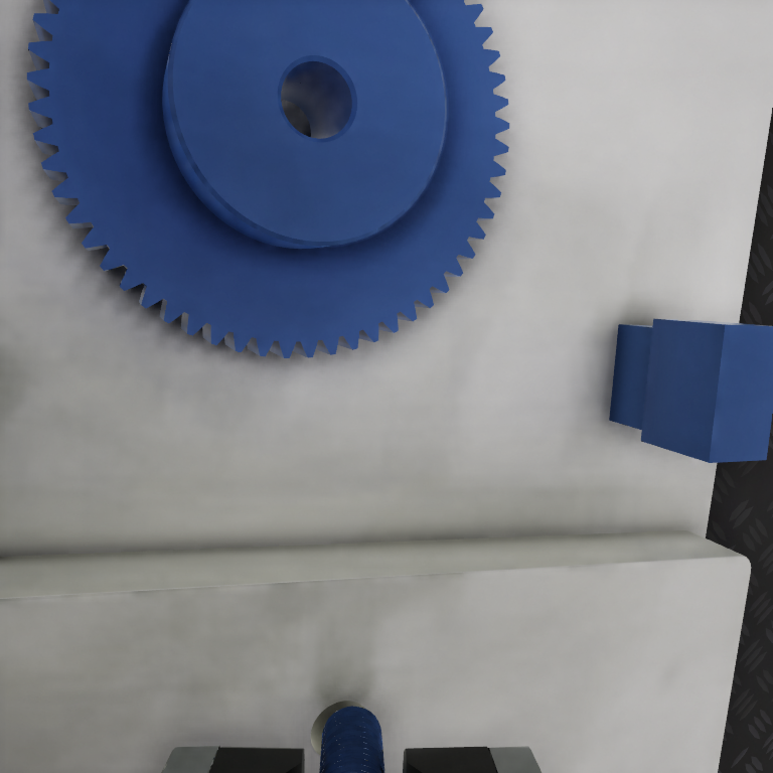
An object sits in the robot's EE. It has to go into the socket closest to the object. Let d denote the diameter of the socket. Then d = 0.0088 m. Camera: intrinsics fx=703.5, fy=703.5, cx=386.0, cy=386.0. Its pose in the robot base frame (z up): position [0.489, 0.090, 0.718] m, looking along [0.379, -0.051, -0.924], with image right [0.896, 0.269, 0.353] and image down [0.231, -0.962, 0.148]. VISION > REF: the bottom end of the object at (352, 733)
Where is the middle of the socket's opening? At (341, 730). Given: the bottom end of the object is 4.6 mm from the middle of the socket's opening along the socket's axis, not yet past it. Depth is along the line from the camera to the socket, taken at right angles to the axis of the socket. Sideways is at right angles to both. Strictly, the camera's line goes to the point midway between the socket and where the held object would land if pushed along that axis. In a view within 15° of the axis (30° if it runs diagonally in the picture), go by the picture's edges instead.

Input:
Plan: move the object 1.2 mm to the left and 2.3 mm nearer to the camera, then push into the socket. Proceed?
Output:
Not yet. That move goes the wrong way. Tilt the object's back end 13.3 degrees to the right and 13.7 degrees further from the camera, pivoting on its leading end. Move the object 1.2 mm to the left and 2.3 mm further from the camera. Then push it straight in.
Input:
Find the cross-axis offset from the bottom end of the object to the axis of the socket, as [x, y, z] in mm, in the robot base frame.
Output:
[0.6, -2.6, 0.0]
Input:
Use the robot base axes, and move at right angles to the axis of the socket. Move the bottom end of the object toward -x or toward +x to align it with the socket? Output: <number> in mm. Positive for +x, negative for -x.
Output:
0.6
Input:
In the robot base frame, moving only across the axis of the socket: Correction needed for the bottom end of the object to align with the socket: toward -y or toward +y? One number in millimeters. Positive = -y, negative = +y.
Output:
2.6
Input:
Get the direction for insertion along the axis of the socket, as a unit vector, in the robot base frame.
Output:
[0.00, 0.00, -1.00]
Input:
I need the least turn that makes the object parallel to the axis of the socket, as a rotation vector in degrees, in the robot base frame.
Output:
[2, 19, 0]
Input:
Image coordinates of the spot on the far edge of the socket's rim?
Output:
(352, 753)
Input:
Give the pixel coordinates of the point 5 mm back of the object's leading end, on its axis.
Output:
(352, 752)
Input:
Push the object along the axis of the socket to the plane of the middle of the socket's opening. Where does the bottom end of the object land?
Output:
(342, 713)
